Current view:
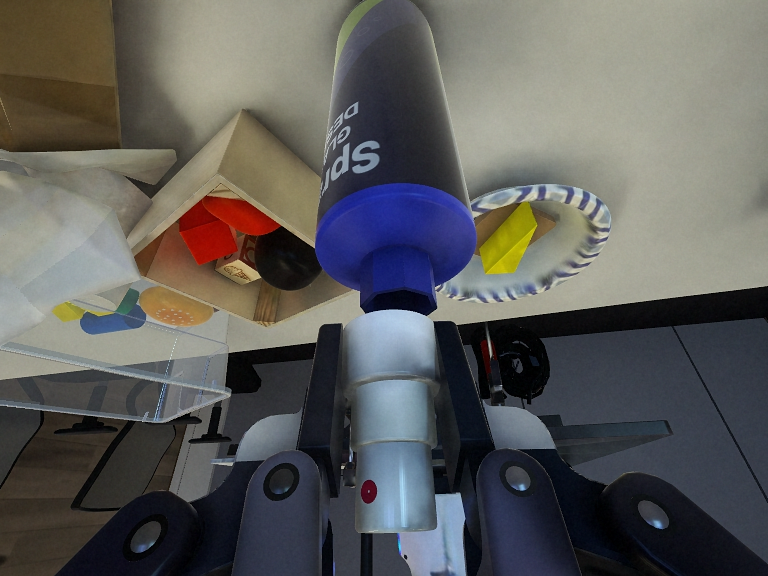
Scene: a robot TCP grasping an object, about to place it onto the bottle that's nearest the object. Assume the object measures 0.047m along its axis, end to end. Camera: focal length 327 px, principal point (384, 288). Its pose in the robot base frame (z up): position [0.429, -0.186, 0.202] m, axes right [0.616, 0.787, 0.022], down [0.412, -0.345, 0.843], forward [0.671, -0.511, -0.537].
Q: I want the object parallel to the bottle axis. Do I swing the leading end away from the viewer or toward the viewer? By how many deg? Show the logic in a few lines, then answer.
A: If it were straight, the object would be seen about 65° from end-on
It's seen about 63° from end-on
Its back end leans 65 - 63 = 2° toward the viewer, so its leading end points away from the viewer
=> 2° toward
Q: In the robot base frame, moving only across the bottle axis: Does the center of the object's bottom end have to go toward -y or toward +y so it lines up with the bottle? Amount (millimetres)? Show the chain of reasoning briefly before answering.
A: Move to the right ≈ 3.1 mm, along [0.58, 0.82, 0.00]
Move away from the viewer ≈ -6.0 mm, along [0.82, -0.58, 0.00]
y: 3.1 × 0.82 + -6.0 × -0.58 = 6.0 mm
=> 6.0 mm +y
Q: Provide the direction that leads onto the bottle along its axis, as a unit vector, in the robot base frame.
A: [0.00, 0.00, -1.00]
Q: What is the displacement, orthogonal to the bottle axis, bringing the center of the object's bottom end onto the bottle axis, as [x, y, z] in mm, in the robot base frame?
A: [-3.1, 6.0, 0.0]
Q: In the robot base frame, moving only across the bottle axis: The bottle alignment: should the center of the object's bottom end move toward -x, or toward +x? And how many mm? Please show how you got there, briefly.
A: Move to the right ≈ 3.1 mm, along [0.58, 0.82, 0.00]
Move away from the viewer ≈ -6.0 mm, along [0.82, -0.58, 0.00]
x: 3.1 × 0.58 + -6.0 × 0.82 = -3.1 mm
=> 3.1 mm -x
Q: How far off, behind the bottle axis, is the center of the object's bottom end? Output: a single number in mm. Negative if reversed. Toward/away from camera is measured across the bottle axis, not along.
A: 6.0
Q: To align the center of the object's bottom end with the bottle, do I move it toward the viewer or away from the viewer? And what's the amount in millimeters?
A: 6.0 mm toward
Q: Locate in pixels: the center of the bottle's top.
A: (399, 307)
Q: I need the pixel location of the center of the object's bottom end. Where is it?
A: (389, 332)
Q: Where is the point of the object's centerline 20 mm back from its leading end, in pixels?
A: (393, 401)
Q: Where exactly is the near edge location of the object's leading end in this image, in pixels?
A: (387, 308)
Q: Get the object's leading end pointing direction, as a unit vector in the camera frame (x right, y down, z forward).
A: [-0.03, -0.82, 0.57]
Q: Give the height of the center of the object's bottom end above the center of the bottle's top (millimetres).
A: 4.9
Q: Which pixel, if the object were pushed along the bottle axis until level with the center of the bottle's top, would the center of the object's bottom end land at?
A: (389, 317)
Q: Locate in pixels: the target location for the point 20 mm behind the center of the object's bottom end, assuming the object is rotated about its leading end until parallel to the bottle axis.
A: (392, 402)
